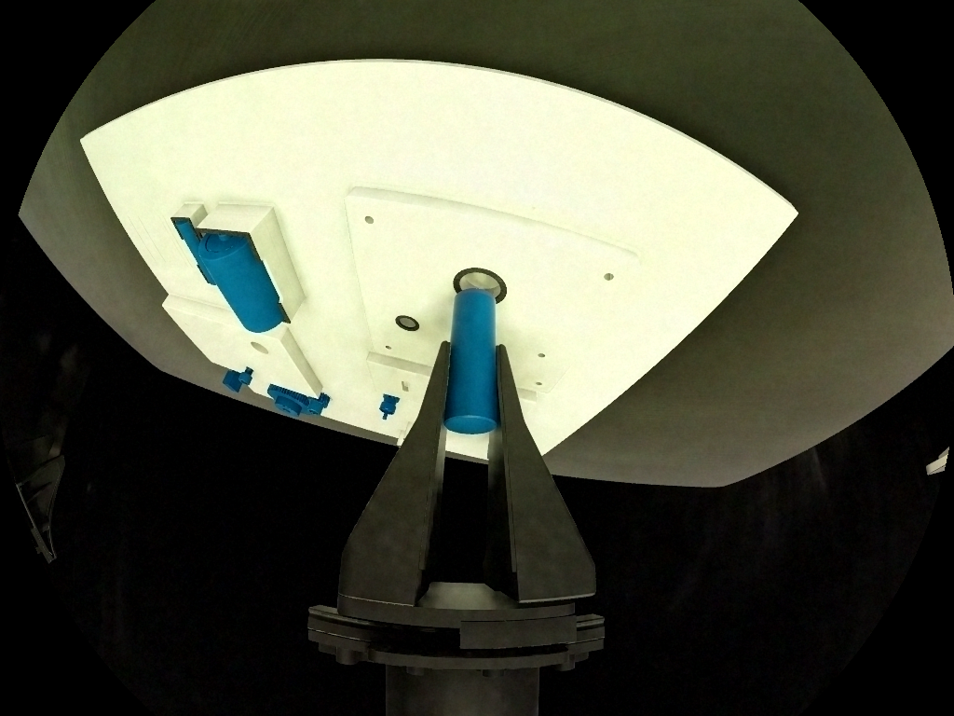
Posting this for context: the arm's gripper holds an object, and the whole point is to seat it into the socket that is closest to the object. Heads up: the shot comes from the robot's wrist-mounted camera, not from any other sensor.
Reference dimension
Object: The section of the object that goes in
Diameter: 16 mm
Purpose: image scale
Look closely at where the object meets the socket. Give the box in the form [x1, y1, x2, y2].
[350, 210, 640, 500]
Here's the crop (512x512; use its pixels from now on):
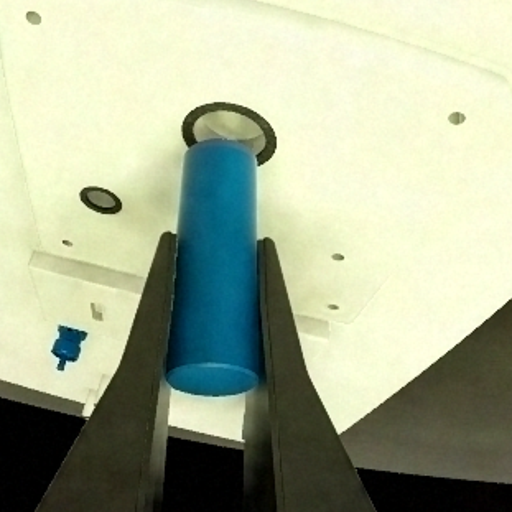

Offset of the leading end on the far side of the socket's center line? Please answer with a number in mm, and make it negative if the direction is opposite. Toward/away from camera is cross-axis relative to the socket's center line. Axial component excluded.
-3.5

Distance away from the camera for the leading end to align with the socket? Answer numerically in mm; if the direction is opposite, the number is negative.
3.5

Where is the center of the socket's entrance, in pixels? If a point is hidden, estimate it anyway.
[228, 138]

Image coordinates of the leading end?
[219, 162]

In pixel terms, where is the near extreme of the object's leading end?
[226, 136]

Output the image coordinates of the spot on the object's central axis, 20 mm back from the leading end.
[217, 240]

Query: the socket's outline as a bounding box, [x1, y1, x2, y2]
[193, 111, 265, 163]

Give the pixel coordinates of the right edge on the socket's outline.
[265, 147]

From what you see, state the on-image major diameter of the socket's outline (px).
74

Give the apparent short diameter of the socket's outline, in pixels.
50

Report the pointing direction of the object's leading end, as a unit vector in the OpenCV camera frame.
[0.02, -0.85, 0.52]

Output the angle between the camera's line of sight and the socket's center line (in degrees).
47.3

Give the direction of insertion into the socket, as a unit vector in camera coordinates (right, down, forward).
[0.19, -0.84, 0.51]

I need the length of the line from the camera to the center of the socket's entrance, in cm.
13.5 cm

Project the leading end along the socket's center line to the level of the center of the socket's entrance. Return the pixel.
[228, 127]

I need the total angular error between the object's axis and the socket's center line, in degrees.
9.9
